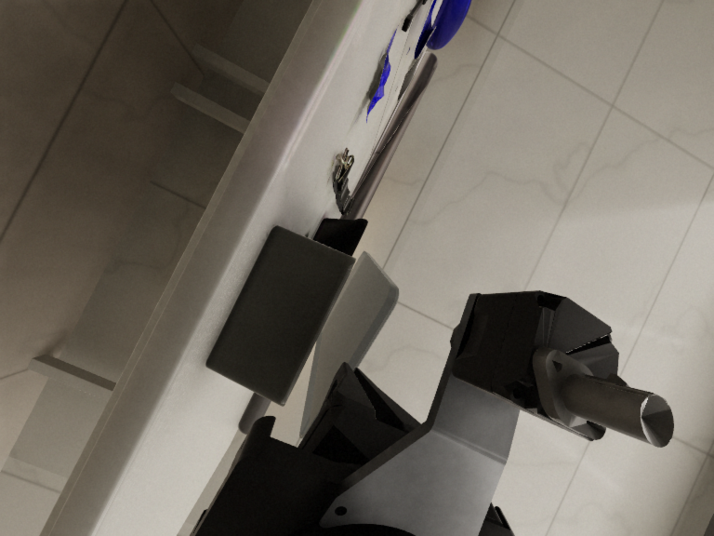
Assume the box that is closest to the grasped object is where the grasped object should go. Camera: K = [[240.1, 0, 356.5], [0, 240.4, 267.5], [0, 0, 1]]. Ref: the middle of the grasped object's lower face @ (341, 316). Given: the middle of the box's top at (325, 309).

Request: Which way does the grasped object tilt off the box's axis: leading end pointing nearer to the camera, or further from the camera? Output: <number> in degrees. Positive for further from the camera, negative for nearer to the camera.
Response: -5

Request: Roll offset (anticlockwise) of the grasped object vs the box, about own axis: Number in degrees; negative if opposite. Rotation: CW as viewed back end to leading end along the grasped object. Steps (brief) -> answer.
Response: Across its leading end, its midline runs from (311, 366) to (373, 261)
Matched to the box, that would run from (310, 371) to (371, 260)
So it's rolled about 9° anticlockwise
Final answer: 9

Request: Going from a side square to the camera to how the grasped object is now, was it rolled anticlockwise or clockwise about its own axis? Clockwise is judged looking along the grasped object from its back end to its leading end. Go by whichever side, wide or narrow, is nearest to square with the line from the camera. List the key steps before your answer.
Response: Across its leading end, its midline runs from (311, 366) to (373, 261)
Square to the camera, that would run from (311, 377) to (368, 261)
So it's rolled about 20° anticlockwise
Final answer: Anticlockwise

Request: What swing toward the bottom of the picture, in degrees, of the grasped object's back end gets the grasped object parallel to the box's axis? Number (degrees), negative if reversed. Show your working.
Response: Leading end at (341, 316)
10 mm back along its center line: (348, 319)
If it were straight, that would be at (349, 319)
The difference has a component of 0.2 px toward the bottom of the picture
At about 0.9 px/mm, that's 0.2 / 0.9 = 0.2 mm
Its back end leans asin(0.2 / 10) = 1° that way, so its leading end points toward the top of the picture
Final answer: -1

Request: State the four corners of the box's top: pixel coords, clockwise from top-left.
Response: (348, 258), (357, 257), (280, 414), (310, 335)

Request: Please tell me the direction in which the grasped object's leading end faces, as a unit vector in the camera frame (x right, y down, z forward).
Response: [-0.87, -0.47, -0.16]

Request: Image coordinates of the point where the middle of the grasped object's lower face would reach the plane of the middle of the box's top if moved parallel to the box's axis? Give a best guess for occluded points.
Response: (326, 309)
